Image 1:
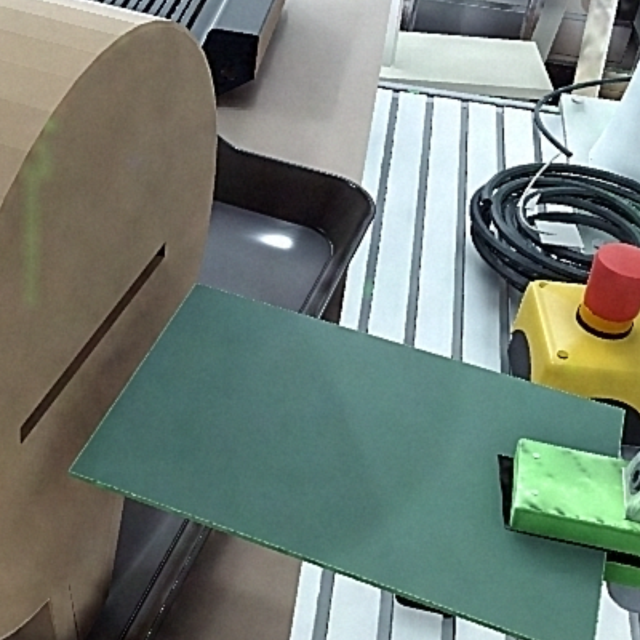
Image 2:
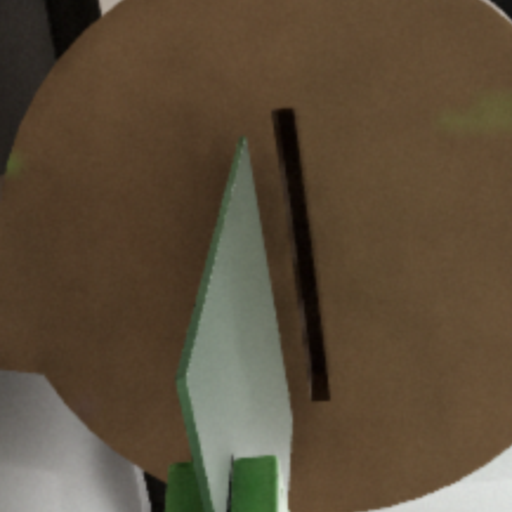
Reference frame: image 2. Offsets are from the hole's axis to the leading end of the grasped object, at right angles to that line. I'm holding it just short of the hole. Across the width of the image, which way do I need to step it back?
To the right.

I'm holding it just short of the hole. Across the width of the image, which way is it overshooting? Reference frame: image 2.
To the left.

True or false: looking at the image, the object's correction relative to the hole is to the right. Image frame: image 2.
True

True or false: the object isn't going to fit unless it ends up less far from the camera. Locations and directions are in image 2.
True

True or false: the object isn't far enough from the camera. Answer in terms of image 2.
False

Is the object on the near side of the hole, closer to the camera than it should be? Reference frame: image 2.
No
